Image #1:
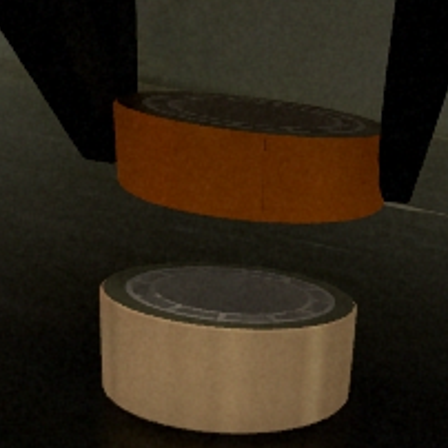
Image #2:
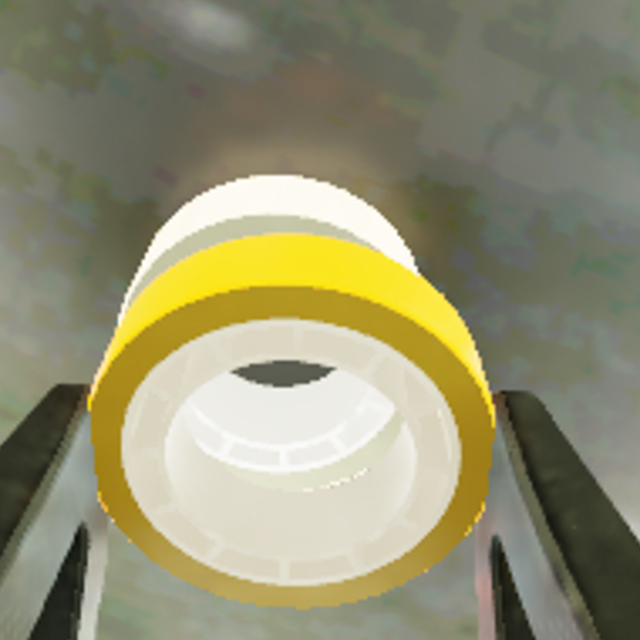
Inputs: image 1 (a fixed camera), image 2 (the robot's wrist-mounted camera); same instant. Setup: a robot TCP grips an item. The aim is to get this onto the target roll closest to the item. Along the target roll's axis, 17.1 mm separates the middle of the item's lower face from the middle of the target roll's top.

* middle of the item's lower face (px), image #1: (256, 190)
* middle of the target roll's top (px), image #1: (234, 292)
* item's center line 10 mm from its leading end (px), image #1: (257, 127)
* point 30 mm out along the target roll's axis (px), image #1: (240, 106)
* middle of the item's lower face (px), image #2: (293, 403)
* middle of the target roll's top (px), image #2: (275, 362)
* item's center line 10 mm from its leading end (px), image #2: (290, 453)
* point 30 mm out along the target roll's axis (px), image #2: (267, 486)
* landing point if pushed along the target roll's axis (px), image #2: (295, 341)
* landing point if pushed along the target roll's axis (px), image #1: (252, 289)
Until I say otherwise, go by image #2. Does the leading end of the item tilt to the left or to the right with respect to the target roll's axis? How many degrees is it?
1° right
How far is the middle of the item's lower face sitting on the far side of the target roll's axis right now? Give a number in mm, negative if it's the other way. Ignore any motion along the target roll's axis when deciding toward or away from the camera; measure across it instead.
-3.2
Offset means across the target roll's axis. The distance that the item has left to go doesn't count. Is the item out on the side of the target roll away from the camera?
No
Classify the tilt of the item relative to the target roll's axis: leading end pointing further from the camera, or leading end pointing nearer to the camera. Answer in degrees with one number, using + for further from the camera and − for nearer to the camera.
-4
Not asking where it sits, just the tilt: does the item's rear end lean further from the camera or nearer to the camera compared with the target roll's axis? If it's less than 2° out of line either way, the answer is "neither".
further
